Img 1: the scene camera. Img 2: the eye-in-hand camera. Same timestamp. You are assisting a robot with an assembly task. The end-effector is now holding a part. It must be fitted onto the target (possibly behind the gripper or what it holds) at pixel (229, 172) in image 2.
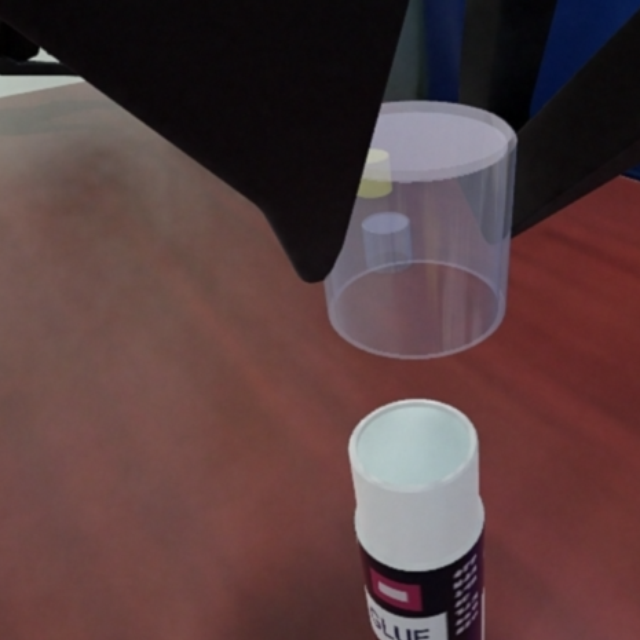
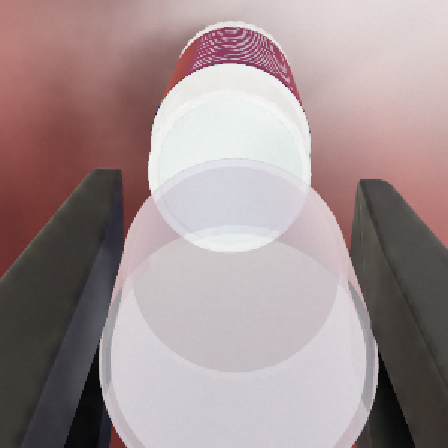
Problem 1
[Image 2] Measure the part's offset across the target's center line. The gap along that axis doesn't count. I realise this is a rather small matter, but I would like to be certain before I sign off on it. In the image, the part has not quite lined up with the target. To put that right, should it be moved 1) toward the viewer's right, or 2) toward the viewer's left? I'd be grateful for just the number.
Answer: 2
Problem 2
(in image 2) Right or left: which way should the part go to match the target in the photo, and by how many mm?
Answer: Left, 1 mm
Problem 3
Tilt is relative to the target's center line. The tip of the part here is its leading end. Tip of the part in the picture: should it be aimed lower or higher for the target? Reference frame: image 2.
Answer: lower
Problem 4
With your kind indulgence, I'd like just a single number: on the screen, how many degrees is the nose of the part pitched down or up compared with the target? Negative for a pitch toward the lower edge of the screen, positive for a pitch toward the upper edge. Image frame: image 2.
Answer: +2°
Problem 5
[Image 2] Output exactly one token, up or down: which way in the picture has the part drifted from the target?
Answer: down
